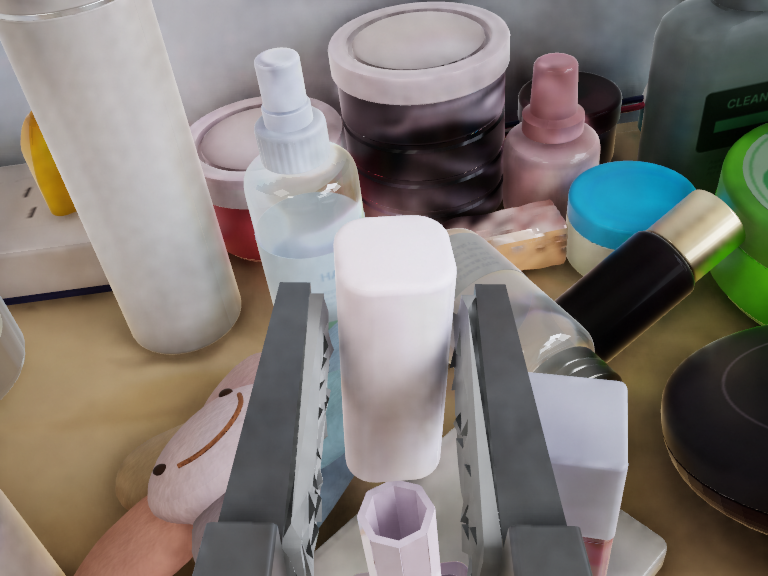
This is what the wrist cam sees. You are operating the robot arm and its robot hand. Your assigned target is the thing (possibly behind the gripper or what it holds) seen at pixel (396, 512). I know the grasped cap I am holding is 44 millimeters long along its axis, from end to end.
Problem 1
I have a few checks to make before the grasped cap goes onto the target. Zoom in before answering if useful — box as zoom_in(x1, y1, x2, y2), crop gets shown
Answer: zoom_in(220, 150, 640, 570)
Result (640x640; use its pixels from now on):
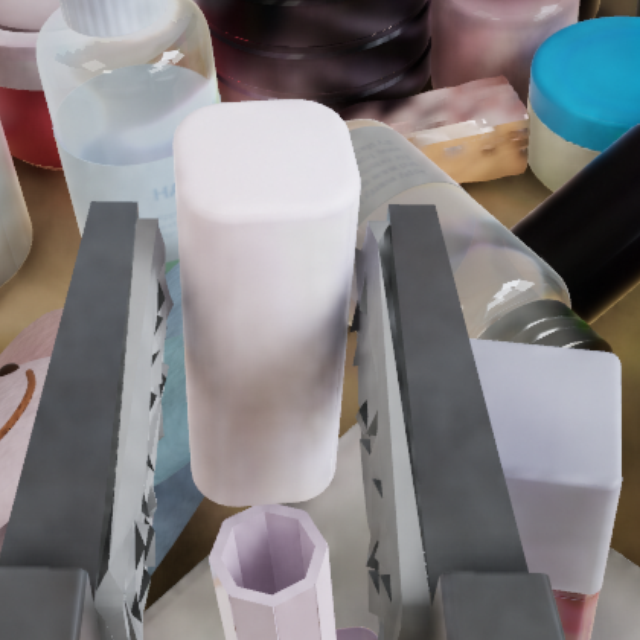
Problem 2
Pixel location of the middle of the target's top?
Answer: (268, 552)
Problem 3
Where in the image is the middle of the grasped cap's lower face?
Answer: (260, 445)
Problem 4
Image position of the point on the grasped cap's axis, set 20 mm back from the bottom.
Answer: (262, 328)
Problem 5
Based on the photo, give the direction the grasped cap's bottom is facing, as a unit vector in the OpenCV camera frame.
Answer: [0.00, 0.74, 0.68]
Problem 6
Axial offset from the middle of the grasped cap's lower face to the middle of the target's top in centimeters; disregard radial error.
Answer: 1.5 cm
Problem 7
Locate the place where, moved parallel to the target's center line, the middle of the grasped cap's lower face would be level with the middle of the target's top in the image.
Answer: (272, 521)
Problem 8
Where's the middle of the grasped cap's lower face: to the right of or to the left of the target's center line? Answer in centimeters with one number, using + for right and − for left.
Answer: 0.1
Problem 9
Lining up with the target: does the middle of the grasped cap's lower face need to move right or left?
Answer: Left
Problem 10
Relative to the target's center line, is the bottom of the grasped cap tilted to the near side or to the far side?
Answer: Far side
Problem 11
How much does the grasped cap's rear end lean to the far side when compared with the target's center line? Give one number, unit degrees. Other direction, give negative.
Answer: -2
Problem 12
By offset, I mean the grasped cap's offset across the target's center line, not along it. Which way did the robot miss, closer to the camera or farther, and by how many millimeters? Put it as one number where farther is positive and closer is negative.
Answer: +4 mm
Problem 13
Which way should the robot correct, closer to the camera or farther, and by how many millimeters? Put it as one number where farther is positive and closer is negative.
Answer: -4 mm
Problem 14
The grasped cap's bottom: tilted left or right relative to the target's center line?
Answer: Left
